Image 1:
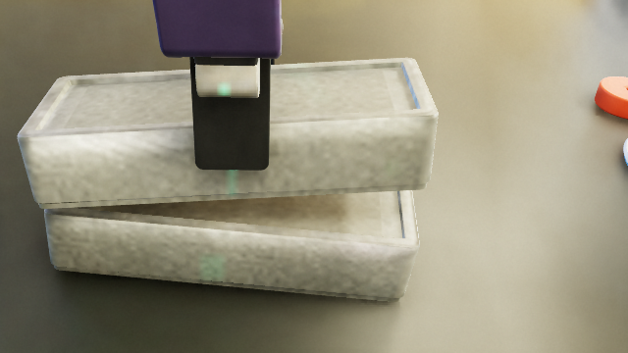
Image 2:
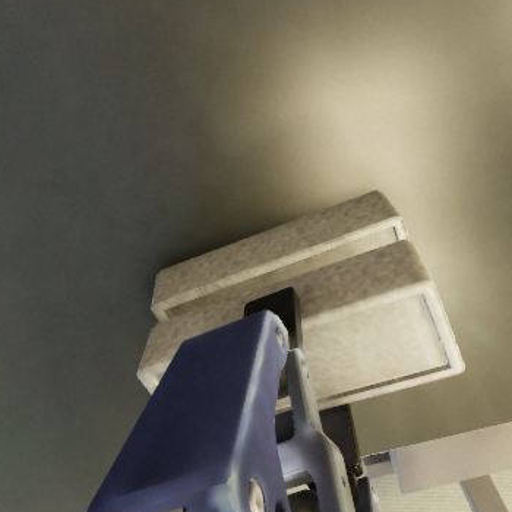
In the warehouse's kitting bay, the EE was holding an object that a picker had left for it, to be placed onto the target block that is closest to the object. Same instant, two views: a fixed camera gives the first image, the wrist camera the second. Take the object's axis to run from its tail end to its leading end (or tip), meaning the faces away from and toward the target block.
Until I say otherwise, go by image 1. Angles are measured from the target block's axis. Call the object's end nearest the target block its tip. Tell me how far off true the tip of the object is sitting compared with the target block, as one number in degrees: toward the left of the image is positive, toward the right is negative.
-8°
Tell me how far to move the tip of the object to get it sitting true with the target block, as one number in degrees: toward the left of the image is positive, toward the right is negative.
8°
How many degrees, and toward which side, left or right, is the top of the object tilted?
8 degrees, left
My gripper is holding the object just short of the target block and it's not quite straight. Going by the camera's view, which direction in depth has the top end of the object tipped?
Away from the camera
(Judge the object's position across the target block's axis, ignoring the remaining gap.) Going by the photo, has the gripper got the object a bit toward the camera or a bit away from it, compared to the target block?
A bit toward the camera, 2.6 mm.
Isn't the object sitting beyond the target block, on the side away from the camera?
No
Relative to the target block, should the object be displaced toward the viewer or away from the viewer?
Away from the viewer
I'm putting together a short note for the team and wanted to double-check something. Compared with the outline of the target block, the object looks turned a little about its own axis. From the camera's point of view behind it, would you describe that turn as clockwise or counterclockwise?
Counterclockwise
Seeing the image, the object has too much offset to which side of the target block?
The left
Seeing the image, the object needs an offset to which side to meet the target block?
The right
